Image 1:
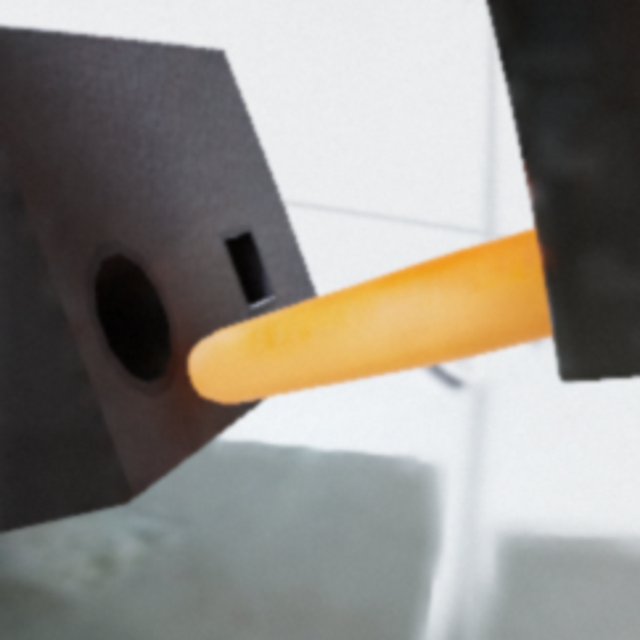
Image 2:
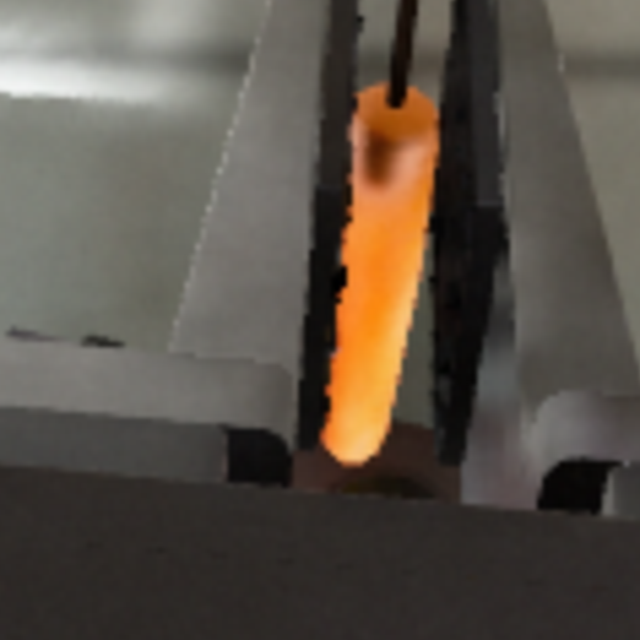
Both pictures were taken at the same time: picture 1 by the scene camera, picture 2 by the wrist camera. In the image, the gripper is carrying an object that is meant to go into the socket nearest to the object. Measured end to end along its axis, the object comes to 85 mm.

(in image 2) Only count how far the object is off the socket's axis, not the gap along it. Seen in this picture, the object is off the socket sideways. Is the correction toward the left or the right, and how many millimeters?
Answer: Toward the right, 3.9 mm
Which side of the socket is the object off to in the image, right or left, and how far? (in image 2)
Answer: Left, 3.9 mm
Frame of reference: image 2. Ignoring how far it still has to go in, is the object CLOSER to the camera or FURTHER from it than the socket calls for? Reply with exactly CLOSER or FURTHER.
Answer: FURTHER
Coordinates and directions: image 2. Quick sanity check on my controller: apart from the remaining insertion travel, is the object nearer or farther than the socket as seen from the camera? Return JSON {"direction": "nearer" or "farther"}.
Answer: {"direction": "farther"}
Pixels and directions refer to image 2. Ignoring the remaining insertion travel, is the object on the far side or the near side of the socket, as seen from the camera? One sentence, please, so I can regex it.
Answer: It is on the far side.
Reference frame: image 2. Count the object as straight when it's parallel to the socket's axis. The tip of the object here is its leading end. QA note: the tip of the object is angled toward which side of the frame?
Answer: Left
